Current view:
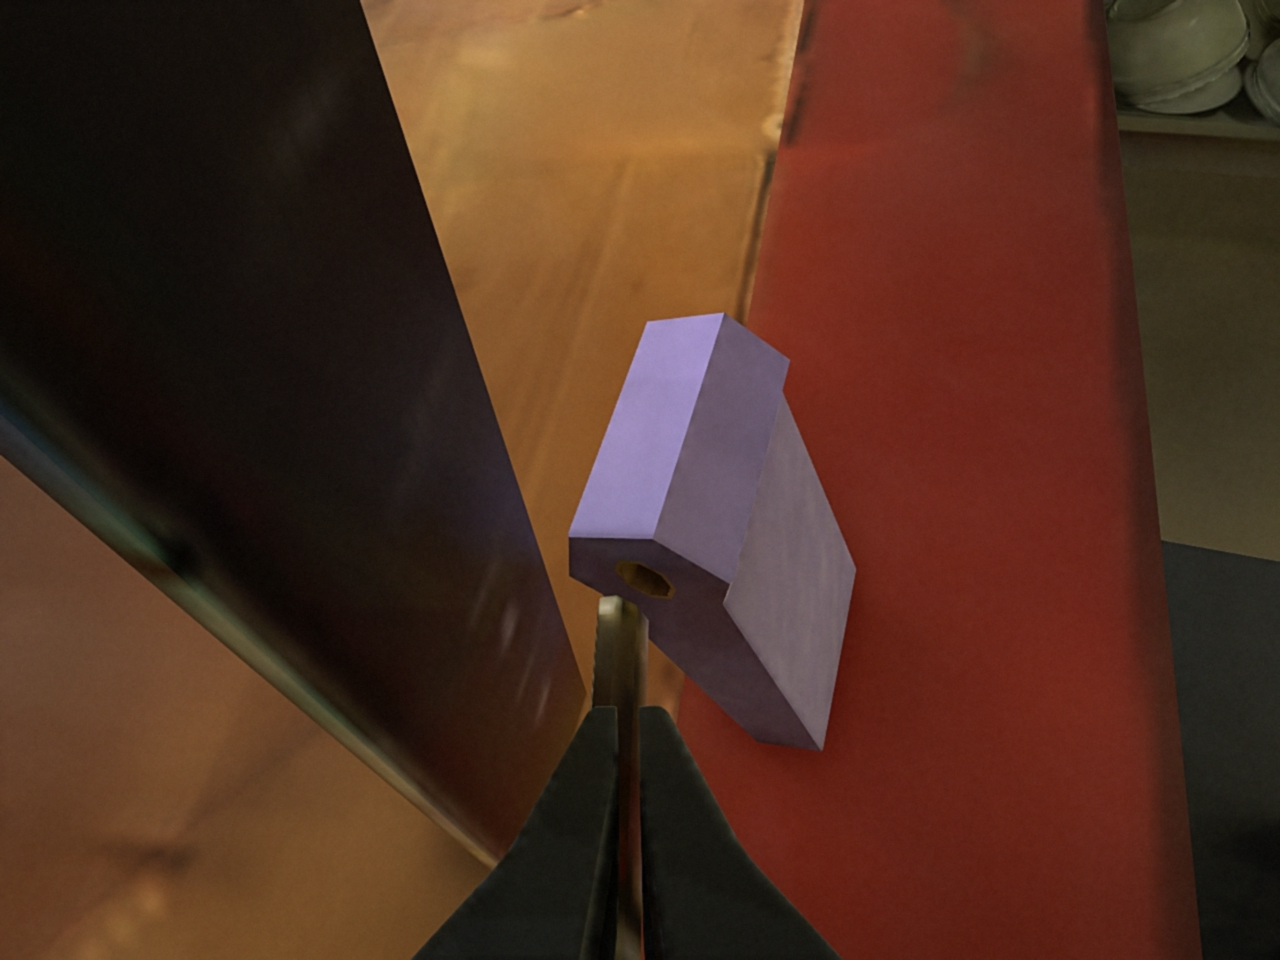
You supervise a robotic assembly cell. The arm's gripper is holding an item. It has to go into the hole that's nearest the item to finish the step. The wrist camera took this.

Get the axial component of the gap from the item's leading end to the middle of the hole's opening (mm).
6.0
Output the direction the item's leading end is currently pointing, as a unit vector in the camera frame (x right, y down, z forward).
[0.03, -0.69, 0.73]
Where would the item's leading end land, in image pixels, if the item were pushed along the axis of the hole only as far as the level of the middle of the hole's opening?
(634, 576)
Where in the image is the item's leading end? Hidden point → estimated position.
(623, 611)
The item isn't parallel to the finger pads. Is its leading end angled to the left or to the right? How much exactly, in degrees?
2° right
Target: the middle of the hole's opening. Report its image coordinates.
(645, 580)
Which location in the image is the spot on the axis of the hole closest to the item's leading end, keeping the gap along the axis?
(634, 615)
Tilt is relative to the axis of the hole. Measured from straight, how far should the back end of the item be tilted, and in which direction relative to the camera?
18°, away from the camera
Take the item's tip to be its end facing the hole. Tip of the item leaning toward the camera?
No
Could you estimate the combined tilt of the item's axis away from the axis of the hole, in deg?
21
